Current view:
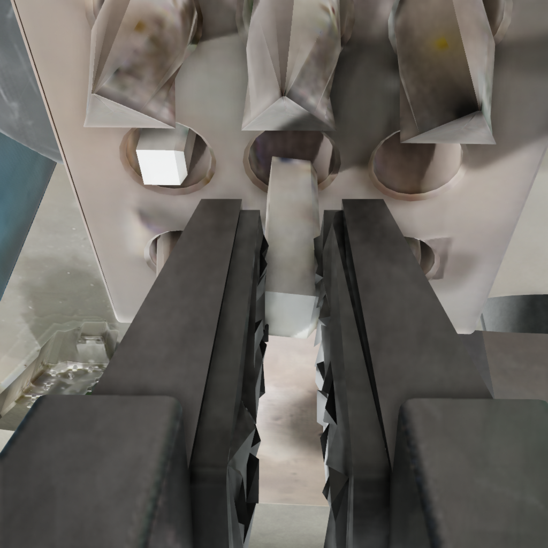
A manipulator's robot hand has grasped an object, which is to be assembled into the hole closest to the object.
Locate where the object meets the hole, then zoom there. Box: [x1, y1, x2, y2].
[160, 50, 500, 390]
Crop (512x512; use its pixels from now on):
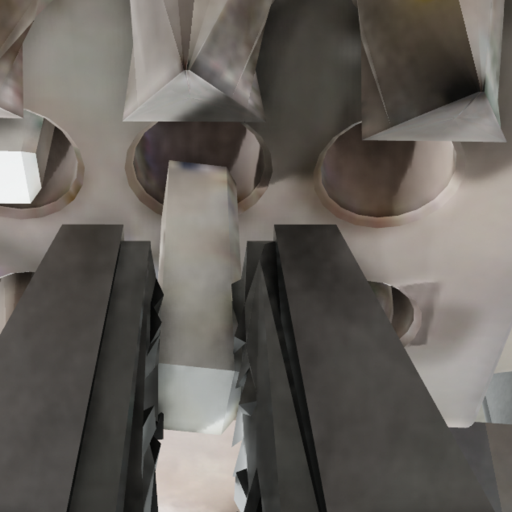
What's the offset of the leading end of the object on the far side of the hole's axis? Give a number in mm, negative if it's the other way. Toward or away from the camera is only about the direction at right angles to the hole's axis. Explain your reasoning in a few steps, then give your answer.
Leading end at (198, 193), hole at (198, 170)
Gap along the axis ≈ 2.6 mm
Pushed straight in, it lands at (200, 174)
Its miss has a component of 4.5 px away from the camera
Scale that way ≈ 8.62 px/mm
Offset = 4.5 / 8.62 = 0.5 mm
So: 0.5
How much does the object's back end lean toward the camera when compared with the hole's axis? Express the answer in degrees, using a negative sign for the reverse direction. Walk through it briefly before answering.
If it were straight, the object would be seen about 41° from end-on
It's seen about 31° from end-on
Its back end leans 41 - 31 = 10° toward the camera, so its leading end points away from the camera
So: 10
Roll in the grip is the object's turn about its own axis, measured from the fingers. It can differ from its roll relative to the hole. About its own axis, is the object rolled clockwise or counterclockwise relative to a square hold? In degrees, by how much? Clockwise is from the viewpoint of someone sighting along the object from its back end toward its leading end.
clockwise, 7°
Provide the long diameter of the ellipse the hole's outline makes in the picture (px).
132 px
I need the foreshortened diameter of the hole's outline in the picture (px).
103 px
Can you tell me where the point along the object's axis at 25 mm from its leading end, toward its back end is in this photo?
(198, 384)
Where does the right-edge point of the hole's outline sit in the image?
(265, 173)
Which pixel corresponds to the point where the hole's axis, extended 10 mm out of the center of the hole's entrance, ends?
(194, 248)
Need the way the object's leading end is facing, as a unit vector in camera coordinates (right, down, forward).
[0.02, -0.64, 0.77]
